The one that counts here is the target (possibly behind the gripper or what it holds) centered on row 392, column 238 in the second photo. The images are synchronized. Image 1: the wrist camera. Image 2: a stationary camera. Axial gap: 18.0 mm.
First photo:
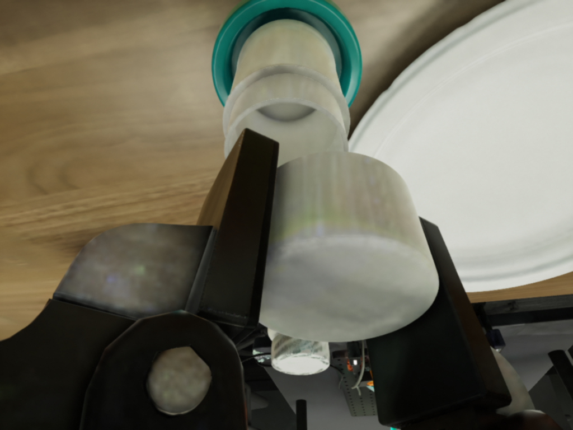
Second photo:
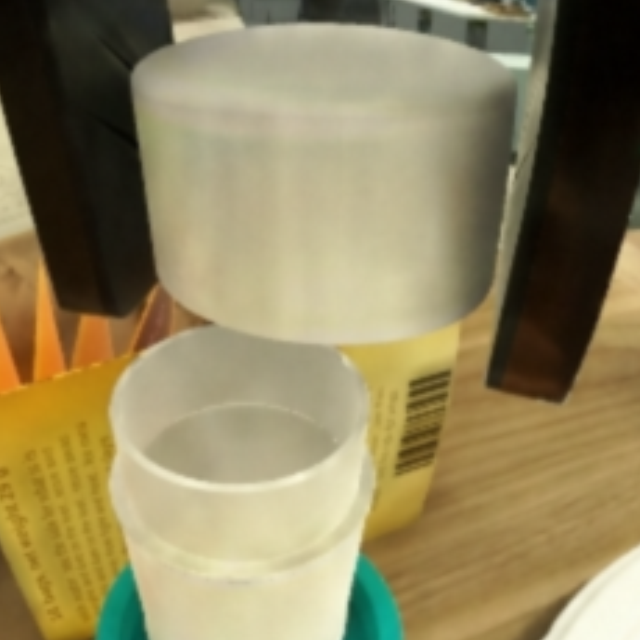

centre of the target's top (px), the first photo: (285, 156)
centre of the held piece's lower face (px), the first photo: (328, 216)
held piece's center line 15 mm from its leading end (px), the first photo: (334, 278)
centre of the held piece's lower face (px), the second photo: (325, 250)
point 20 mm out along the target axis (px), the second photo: (228, 232)
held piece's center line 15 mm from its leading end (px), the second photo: (324, 102)
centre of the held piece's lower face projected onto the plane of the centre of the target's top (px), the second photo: (320, 392)
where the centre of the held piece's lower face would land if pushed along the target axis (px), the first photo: (322, 163)
